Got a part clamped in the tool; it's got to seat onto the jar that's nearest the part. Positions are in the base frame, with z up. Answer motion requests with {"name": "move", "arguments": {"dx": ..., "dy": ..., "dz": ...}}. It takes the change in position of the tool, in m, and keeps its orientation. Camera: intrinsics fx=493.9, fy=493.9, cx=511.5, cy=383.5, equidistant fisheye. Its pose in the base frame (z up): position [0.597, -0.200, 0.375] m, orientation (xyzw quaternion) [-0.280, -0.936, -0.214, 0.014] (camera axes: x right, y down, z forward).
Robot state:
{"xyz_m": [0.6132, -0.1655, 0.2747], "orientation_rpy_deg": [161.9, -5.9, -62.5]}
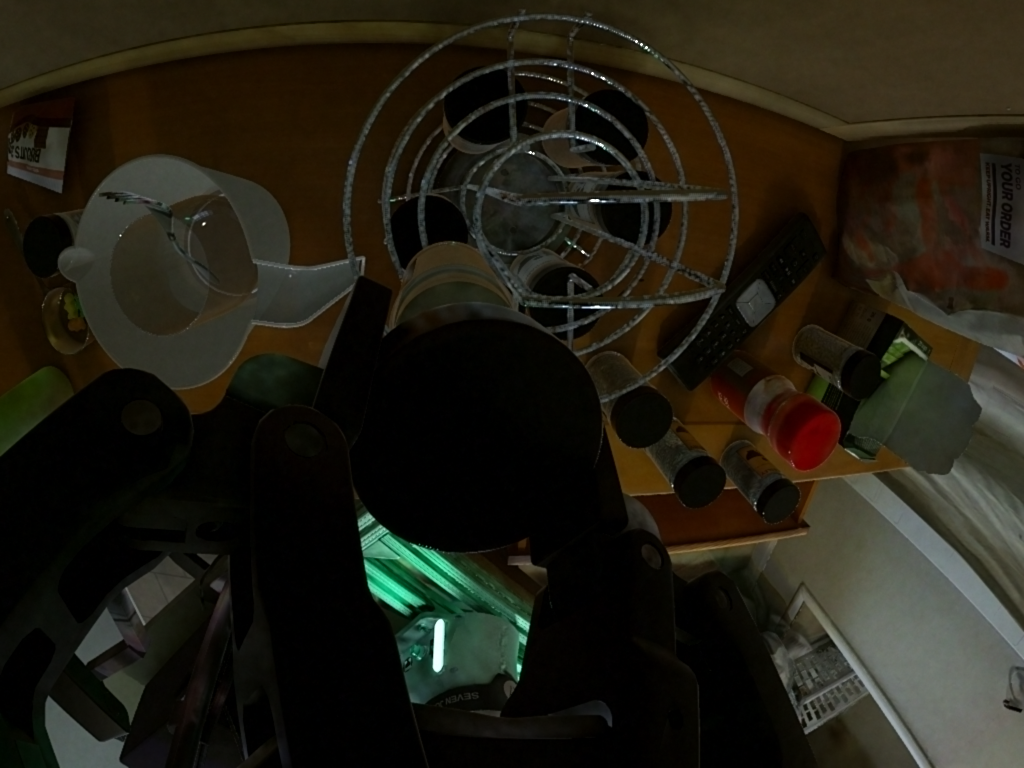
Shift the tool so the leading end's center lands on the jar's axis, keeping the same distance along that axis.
{"name": "move", "arguments": {"dx": 0.0024, "dy": 0.0050, "dz": 0.0000}}
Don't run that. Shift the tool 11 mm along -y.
{"name": "move", "arguments": {"dx": 0.0000, "dy": -0.0110, "dz": 0.0000}}
